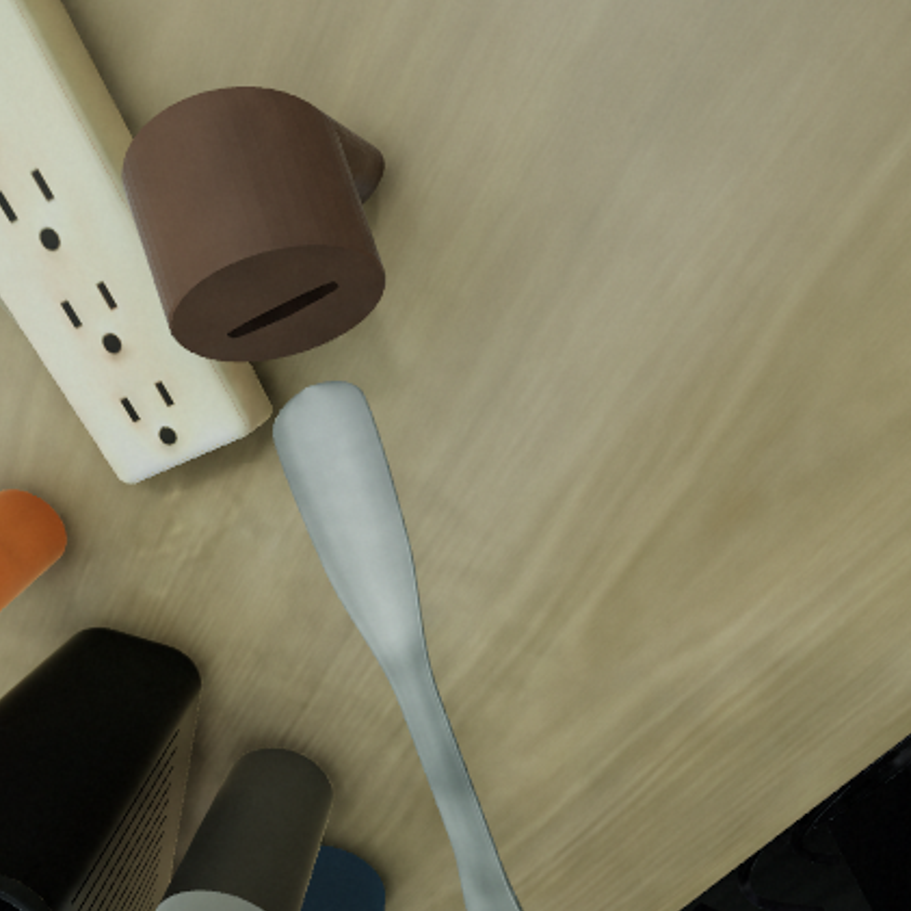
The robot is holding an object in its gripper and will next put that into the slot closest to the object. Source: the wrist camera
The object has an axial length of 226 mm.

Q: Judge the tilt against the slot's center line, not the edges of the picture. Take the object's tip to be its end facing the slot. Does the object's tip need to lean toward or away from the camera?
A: It needs to lean toward the camera.
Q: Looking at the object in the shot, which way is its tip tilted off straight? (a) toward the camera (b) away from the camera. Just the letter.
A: b
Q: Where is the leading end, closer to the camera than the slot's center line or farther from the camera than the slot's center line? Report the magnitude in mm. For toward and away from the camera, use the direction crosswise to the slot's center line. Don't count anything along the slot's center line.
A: 4.1 mm farther
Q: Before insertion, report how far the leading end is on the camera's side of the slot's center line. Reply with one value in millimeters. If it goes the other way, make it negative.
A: -4.1
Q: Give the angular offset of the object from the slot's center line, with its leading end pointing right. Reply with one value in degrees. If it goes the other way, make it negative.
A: -1
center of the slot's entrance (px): (282, 311)
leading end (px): (308, 388)
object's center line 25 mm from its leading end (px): (347, 498)
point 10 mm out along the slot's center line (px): (298, 356)
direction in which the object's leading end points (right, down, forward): [-0.34, -0.94, 0.08]
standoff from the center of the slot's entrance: 15.4 mm
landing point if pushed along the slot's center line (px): (286, 320)
